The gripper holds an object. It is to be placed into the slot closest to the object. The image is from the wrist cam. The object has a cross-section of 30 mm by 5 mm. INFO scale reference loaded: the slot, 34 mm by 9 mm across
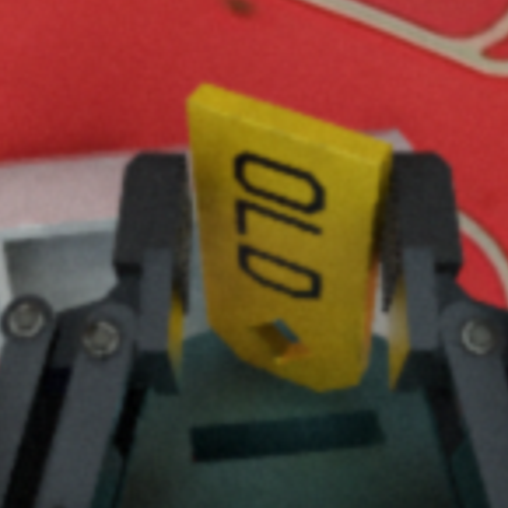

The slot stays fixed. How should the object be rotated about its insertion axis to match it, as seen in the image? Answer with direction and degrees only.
counterclockwise 35 degrees
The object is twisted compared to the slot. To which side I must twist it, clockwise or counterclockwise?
Counterclockwise
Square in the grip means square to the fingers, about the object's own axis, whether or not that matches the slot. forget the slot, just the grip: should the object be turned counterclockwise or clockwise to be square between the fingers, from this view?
counterclockwise
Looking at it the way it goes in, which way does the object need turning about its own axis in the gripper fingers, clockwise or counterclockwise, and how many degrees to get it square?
27° counterclockwise
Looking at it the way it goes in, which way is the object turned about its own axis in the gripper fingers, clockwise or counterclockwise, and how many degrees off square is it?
27° clockwise
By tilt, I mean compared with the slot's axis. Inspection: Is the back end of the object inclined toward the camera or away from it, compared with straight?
The back end is inclined 14° toward the camera.
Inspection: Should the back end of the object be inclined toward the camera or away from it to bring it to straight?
The back end should be inclined 14° away from the camera.
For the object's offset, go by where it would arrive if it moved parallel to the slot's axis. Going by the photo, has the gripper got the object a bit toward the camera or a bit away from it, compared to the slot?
A bit away from the camera, 13.9 mm.
